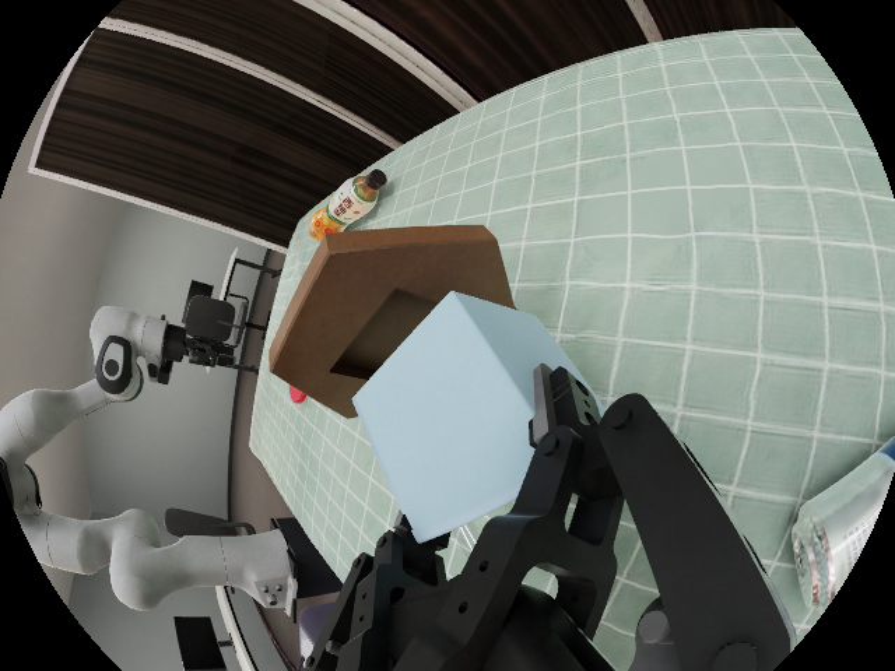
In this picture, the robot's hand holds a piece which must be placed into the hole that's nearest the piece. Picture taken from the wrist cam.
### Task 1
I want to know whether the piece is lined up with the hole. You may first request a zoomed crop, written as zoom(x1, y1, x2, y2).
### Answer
zoom(200, 70, 740, 610)
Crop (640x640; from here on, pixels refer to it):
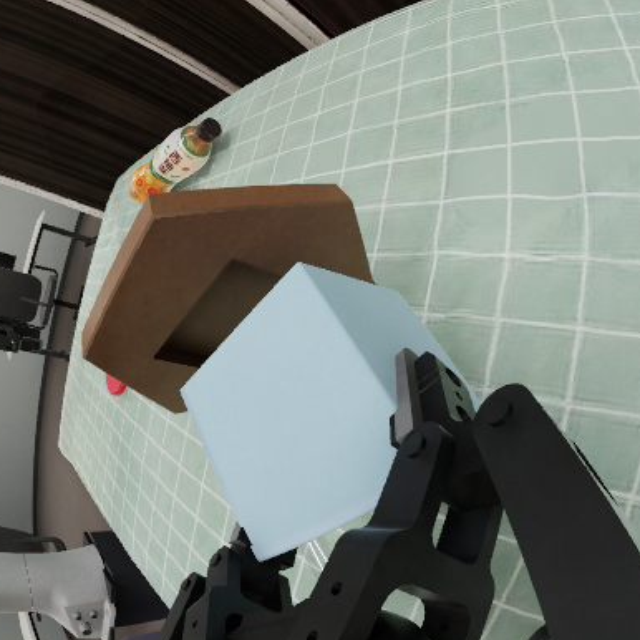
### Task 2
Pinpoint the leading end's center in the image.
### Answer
[294, 340]
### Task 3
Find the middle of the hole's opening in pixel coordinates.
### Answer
[245, 329]
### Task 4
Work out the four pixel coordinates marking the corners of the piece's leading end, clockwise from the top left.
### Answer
[286, 256], [399, 291], [298, 386], [174, 395]
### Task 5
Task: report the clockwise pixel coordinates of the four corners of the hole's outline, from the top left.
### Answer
[223, 254], [337, 296], [260, 378], [150, 363]
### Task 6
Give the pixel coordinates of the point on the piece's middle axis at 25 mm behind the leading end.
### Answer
[325, 394]
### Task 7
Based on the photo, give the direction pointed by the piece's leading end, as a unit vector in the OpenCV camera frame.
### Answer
[-0.45, -0.75, 0.48]
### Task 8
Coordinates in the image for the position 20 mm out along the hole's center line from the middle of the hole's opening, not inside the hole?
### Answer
[257, 360]
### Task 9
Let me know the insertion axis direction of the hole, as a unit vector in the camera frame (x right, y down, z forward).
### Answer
[-0.37, -0.71, 0.60]
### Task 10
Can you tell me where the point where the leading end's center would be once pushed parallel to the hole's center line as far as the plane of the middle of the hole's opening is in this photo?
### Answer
[263, 280]
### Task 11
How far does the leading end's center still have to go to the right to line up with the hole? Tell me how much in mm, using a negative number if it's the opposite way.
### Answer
-18
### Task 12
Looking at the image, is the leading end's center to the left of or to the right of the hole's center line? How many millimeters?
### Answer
18 mm right
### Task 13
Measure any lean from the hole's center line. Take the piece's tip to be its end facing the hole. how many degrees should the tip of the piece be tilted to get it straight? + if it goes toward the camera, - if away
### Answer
-7.6°
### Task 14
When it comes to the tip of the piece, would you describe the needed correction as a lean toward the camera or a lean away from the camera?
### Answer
Away
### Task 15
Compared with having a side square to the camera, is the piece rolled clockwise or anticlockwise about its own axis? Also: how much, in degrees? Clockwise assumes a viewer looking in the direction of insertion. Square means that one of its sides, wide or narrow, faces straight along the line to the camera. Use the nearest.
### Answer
33.2° anticlockwise
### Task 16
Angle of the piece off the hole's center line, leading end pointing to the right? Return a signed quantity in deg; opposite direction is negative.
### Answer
-3.9
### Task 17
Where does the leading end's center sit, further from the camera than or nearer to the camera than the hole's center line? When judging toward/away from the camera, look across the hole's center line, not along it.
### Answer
nearer
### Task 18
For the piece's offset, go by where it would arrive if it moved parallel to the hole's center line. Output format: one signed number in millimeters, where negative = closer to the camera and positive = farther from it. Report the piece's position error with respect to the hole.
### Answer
-27
